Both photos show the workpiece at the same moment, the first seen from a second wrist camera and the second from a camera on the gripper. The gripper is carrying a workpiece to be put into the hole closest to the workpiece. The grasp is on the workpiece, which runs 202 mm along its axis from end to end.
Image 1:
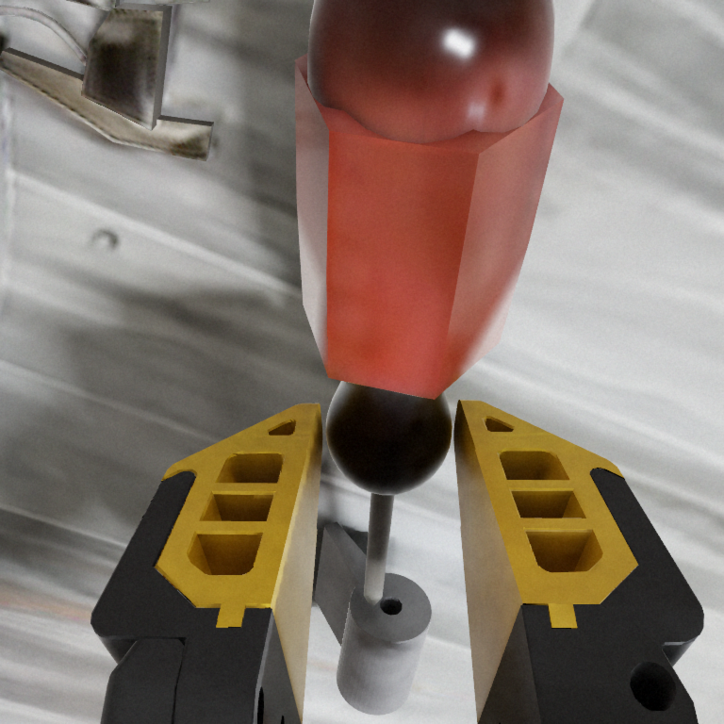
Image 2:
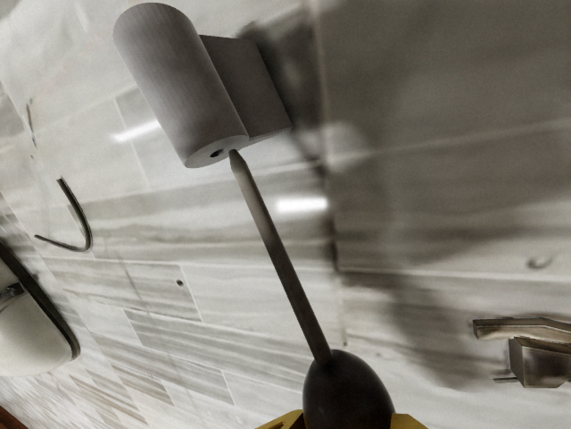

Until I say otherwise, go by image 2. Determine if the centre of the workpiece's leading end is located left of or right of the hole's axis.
right

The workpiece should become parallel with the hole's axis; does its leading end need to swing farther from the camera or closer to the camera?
closer

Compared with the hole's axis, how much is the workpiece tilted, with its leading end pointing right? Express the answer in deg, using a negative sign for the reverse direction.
4

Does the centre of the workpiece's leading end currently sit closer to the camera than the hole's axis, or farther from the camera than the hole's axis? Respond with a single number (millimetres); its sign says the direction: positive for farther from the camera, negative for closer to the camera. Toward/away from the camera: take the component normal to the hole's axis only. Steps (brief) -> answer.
Image 2: leading end at (232, 151), hole at (218, 152)
Image 1: leading end at (372, 601), hole at (391, 605)
Let g be the gap along the axis, d the offset away from image 2's camera, and s the offset to the right in image 2
s ≈ 5.0 mm
In image 2 it looks 1.5 mm out along the axis: 0.97 g + 0.26 d - 0.01 s = 1.5
In image 1 it looks -0.2 mm out along the axis: 0.62 g + 0.73 d + 0.29 s = -0.2
Solving: g = 2.9 mm, d = -4.7 mm
So: -4.7

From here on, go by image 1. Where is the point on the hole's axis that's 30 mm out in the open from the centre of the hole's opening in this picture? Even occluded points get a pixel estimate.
(405, 545)

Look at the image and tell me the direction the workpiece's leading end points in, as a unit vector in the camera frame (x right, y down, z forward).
[-0.04, 0.66, 0.75]

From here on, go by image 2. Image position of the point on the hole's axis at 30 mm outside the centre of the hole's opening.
(253, 217)

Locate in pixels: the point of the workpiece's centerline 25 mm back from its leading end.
(258, 209)

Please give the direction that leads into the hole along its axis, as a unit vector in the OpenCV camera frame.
[-0.44, -0.88, -0.17]

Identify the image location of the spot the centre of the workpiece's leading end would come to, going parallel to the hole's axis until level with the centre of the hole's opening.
(228, 144)

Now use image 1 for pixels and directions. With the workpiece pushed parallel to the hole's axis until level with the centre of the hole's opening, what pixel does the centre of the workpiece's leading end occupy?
(371, 606)

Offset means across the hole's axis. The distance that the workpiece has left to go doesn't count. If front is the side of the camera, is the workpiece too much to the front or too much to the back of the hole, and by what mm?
Too much to the front, 2.4 mm.

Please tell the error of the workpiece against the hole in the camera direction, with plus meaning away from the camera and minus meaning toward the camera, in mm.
-2.4 mm
